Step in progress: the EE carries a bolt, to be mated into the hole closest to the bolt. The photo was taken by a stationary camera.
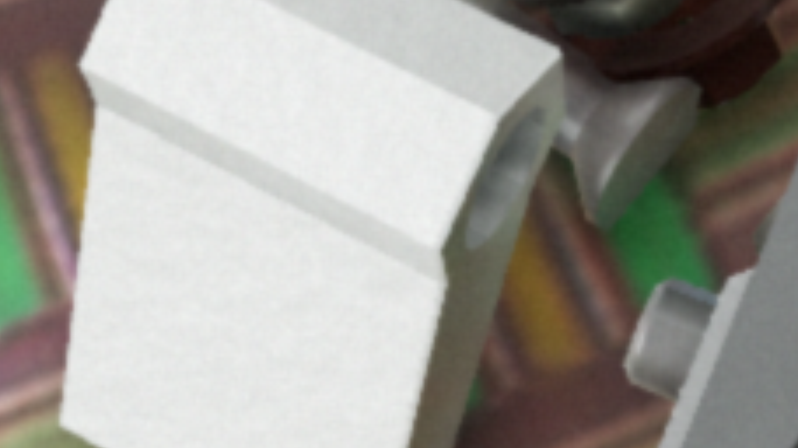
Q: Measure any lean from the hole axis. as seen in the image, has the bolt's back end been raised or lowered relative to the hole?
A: it's been raised.
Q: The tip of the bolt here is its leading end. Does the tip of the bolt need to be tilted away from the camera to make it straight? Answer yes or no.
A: yes
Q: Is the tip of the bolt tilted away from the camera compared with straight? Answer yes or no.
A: no
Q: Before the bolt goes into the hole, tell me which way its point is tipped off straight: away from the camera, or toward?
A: Toward
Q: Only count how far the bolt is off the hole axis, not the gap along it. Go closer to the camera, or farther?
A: Closer.
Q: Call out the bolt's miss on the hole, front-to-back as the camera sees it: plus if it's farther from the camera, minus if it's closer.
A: +5.2 mm
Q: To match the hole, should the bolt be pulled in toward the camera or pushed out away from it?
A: Pulled in
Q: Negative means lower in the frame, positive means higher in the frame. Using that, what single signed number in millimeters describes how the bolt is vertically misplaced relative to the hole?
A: -6.2 mm
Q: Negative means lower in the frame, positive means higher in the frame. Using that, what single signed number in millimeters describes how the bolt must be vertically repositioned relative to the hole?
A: +6.2 mm
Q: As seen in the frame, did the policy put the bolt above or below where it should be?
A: Below
